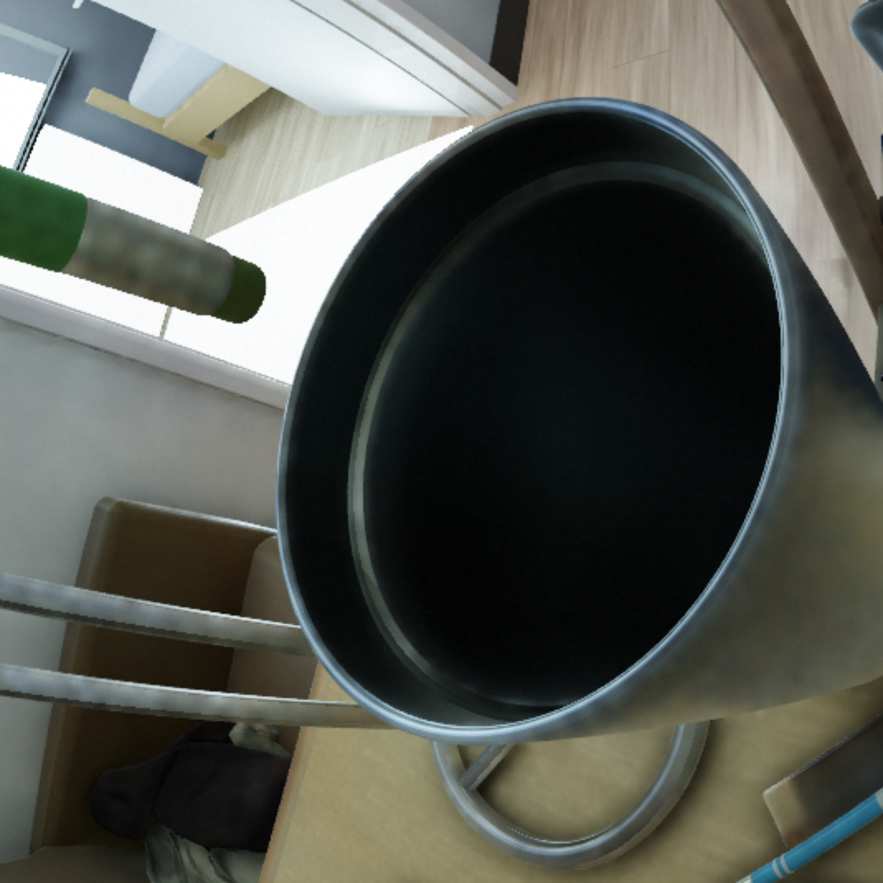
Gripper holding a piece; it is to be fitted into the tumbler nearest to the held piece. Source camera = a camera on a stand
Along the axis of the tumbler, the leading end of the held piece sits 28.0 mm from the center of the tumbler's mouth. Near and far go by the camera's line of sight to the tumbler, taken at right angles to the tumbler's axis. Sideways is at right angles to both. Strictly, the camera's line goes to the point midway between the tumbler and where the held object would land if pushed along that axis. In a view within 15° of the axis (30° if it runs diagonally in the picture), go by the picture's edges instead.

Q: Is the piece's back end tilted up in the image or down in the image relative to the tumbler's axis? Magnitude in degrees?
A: 1.6° down

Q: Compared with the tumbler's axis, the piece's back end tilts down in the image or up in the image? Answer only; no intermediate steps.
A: Down

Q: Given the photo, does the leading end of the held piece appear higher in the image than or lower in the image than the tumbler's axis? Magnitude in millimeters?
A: 0.2 mm higher

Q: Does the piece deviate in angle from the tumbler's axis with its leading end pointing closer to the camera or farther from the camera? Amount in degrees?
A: 9.7° farther

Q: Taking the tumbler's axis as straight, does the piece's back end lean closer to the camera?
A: Yes

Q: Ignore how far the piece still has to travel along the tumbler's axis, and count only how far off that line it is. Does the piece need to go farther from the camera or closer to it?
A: Closer to the camera, by 1.5 mm.

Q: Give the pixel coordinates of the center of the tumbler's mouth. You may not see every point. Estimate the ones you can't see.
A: [463, 389]

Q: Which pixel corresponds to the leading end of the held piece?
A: [252, 296]

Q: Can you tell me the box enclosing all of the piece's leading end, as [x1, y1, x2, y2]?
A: [232, 266, 272, 327]

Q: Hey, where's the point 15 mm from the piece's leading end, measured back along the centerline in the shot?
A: [114, 248]

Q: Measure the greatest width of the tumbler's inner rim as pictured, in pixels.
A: 645

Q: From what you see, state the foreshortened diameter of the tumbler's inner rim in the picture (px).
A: 465

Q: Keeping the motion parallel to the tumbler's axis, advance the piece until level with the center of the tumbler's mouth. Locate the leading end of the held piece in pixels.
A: [456, 384]

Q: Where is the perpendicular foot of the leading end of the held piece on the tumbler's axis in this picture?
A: [257, 301]
